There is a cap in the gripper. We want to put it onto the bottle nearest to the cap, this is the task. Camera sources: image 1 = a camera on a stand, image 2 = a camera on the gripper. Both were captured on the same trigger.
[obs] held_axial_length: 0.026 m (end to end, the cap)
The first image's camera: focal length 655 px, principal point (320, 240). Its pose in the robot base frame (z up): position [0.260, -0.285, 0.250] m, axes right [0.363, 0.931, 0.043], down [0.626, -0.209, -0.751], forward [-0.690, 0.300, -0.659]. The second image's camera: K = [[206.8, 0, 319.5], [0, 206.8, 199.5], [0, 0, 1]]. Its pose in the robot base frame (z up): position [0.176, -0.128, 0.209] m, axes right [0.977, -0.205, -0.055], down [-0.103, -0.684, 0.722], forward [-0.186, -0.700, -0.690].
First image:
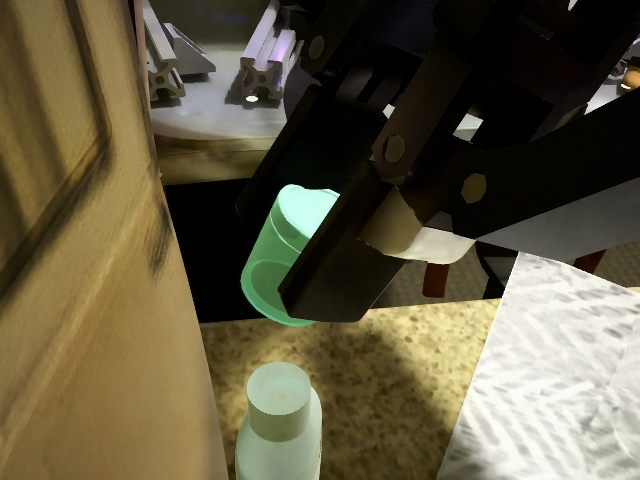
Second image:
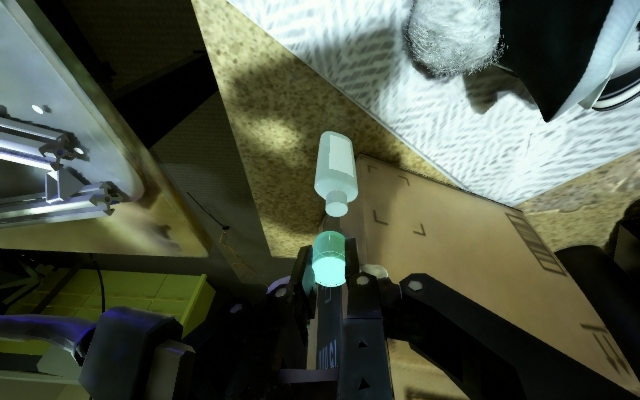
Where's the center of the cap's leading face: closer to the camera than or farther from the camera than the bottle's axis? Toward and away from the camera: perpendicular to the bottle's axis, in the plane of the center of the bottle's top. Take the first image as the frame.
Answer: Farther
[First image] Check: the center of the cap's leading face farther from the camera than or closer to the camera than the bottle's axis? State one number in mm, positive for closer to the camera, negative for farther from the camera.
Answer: -4
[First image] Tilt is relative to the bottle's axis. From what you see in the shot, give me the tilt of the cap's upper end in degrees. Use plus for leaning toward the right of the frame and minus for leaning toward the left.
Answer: 21°
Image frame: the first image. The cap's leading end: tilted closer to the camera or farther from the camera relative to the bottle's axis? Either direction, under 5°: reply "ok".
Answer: ok
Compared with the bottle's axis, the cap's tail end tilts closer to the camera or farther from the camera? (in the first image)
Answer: Farther
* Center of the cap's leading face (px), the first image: (283, 292)
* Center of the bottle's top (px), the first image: (279, 387)
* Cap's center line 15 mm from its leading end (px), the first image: (307, 247)
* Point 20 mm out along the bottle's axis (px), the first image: (279, 339)
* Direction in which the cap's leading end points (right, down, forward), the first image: [-0.39, 0.73, 0.56]
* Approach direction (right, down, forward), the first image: [-0.04, 0.75, 0.66]
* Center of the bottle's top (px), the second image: (336, 209)
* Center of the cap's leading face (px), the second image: (330, 244)
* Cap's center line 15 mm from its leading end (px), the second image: (330, 259)
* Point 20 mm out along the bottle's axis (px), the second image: (336, 230)
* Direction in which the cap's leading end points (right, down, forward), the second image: [0.05, -0.43, 0.90]
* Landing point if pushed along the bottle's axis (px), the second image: (331, 208)
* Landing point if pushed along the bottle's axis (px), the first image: (282, 374)
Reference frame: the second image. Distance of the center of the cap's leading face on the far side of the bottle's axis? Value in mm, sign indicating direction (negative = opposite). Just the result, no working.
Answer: -2
